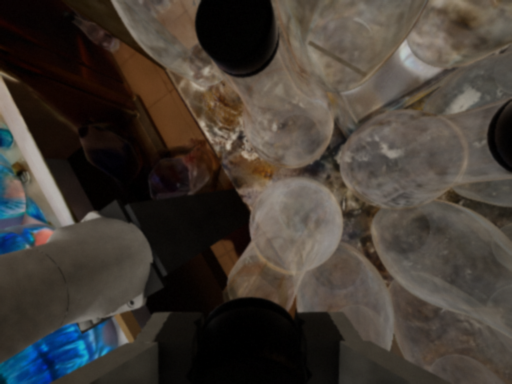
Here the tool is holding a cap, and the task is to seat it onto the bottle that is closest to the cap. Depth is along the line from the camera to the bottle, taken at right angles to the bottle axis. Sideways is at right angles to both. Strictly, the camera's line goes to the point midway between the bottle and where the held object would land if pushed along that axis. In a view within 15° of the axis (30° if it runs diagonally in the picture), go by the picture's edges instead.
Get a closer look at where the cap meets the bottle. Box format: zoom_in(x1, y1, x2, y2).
zoom_in(150, 174, 360, 384)
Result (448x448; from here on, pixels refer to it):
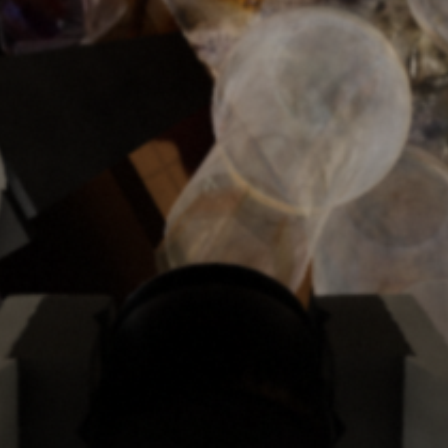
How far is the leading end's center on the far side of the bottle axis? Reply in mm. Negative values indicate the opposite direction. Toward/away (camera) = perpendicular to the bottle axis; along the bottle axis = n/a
1
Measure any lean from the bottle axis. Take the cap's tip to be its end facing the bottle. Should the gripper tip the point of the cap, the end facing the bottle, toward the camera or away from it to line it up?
Away from it
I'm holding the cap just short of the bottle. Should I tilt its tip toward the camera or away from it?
Away from the camera.
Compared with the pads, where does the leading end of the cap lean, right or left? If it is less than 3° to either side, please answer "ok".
ok
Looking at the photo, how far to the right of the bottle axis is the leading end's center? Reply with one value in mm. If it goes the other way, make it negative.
4
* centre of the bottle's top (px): [218, 275]
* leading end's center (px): [212, 344]
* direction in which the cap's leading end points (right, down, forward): [-0.02, -0.32, 0.95]
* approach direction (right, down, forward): [0.23, -0.06, 0.97]
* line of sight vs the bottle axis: 30°
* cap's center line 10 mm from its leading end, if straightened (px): [192, 389]
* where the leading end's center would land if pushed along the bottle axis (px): [236, 288]
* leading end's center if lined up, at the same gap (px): [190, 327]
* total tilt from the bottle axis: 21°
